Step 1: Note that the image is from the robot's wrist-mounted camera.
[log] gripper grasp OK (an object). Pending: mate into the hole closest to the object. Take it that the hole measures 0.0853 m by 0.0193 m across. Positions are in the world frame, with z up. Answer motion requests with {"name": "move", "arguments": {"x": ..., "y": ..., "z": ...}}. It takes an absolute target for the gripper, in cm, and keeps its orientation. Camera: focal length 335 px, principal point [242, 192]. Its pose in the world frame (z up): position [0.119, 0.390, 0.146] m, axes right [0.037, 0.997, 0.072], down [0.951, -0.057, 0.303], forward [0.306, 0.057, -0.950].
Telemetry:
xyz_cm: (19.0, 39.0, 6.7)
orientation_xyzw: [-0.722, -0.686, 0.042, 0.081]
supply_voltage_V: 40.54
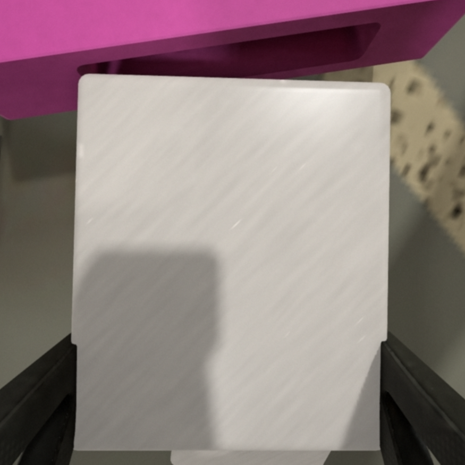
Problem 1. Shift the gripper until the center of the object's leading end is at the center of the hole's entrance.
{"name": "move", "arguments": {"x": 18.3, "y": 38.9, "z": 6.2}}
